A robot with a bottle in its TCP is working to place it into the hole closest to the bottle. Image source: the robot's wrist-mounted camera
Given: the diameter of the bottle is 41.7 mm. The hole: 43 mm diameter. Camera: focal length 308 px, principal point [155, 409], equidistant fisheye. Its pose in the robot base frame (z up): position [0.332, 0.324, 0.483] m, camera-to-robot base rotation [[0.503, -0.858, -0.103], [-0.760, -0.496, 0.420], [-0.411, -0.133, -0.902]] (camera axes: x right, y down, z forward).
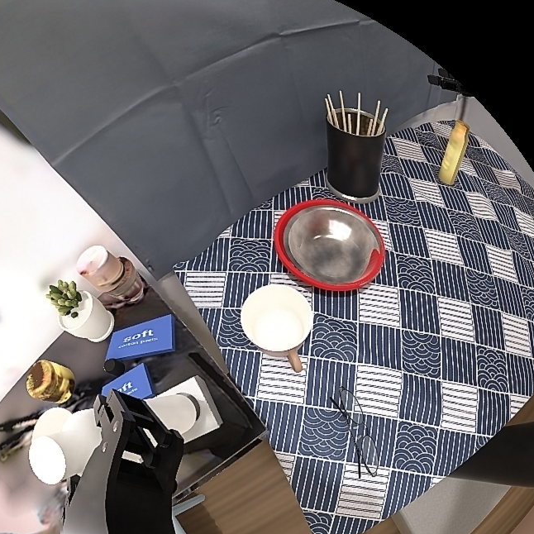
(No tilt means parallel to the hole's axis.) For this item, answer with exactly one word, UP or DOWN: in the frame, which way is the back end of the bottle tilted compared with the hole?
UP
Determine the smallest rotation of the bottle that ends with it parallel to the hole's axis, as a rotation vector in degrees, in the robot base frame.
[6, -1, 1]
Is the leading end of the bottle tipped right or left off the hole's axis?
Right
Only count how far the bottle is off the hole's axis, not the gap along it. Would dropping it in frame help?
Yes
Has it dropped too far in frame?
No
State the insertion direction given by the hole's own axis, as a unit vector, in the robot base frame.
[0.18, 0.26, -0.95]
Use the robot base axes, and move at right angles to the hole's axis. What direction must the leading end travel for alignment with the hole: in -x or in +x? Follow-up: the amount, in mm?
-x, 5.1 mm
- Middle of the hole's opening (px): [182, 410]
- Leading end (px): [177, 413]
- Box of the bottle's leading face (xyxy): [159, 394, 196, 433]
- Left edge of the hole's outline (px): [165, 409]
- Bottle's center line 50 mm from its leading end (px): [160, 419]
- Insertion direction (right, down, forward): [0.28, -0.16, 0.95]
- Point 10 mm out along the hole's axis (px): [181, 411]
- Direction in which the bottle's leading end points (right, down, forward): [0.37, -0.10, 0.92]
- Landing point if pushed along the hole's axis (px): [185, 407]
